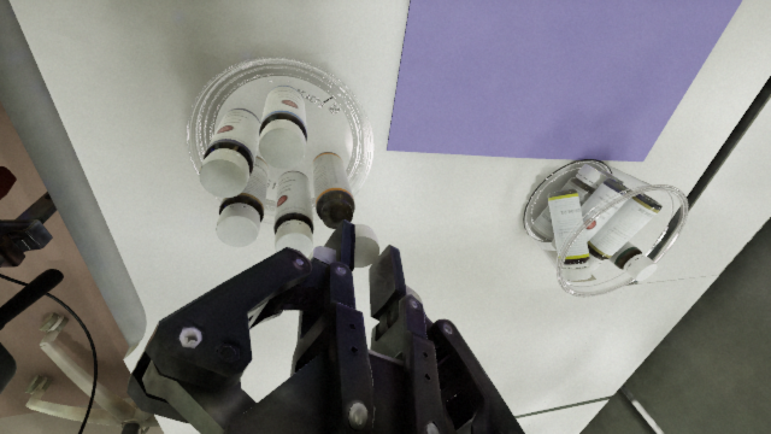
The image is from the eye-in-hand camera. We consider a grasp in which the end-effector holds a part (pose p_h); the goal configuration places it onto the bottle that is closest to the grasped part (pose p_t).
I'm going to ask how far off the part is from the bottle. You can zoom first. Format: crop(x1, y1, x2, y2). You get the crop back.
crop(260, 150, 390, 280)
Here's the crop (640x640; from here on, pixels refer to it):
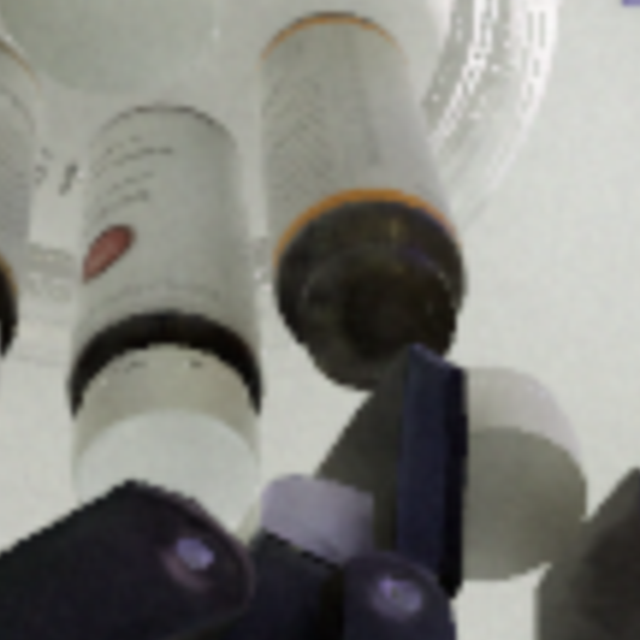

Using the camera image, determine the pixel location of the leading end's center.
(480, 440)

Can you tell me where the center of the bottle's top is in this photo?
(380, 331)

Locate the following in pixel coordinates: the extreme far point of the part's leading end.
(494, 510)

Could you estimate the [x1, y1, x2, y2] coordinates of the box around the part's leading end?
[391, 364, 567, 512]

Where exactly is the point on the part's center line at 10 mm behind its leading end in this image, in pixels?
(490, 490)

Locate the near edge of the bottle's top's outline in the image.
(365, 268)

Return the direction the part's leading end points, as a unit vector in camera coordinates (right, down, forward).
[-0.19, -0.50, 0.85]

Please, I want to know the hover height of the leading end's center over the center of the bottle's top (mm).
14.2 mm

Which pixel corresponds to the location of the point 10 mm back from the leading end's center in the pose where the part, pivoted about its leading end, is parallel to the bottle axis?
(494, 494)

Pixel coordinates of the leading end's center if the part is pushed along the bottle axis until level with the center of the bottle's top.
(462, 370)

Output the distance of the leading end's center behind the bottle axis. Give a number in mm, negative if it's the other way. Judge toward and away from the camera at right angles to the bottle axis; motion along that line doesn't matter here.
8.3

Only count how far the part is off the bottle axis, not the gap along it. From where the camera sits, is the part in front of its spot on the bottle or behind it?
behind

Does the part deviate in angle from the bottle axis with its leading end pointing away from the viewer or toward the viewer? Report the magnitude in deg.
away, 5°

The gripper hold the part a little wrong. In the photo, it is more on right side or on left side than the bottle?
Right side
